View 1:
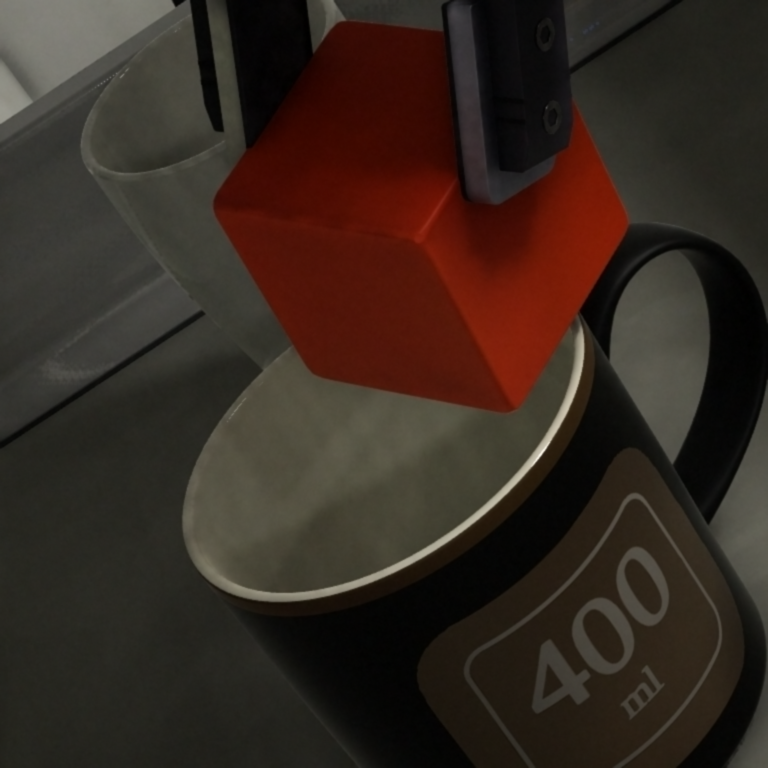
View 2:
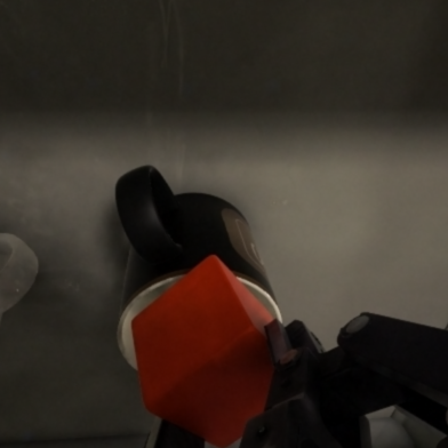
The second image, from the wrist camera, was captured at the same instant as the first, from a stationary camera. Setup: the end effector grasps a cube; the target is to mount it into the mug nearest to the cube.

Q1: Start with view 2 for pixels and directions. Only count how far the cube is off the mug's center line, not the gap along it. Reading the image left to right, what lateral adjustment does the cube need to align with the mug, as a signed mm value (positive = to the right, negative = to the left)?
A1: -2.4 mm
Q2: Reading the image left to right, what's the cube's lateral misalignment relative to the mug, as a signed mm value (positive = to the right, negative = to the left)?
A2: +2.4 mm
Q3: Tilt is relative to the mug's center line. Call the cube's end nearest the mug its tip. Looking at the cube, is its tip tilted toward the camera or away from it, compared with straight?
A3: away
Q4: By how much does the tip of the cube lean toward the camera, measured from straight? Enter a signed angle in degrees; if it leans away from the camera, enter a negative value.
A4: -3°
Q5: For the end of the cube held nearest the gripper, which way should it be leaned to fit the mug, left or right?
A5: left
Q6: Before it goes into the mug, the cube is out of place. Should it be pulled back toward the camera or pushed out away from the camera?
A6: Pushed out
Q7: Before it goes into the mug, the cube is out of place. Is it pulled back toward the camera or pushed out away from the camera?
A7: Pulled back
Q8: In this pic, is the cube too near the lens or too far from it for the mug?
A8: Too near
